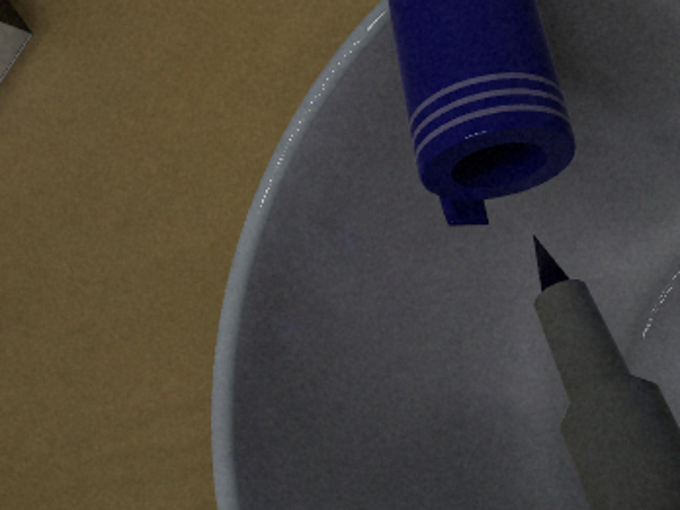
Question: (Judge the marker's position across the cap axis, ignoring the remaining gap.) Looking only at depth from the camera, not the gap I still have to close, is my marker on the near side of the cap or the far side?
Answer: It's on the near side.
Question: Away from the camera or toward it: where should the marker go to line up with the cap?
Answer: Away from it
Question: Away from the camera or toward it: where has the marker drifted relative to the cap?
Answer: Toward it
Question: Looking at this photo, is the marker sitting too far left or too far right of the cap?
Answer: It's sitting too far right.
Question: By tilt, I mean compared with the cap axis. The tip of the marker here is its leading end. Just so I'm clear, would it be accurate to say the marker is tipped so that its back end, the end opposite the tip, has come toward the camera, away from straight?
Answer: Yes
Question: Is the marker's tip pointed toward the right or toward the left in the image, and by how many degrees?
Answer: Toward the left, 9°
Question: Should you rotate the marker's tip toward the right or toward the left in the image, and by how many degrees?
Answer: Toward the right, 9°
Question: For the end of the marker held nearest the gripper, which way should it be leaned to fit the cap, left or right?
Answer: left
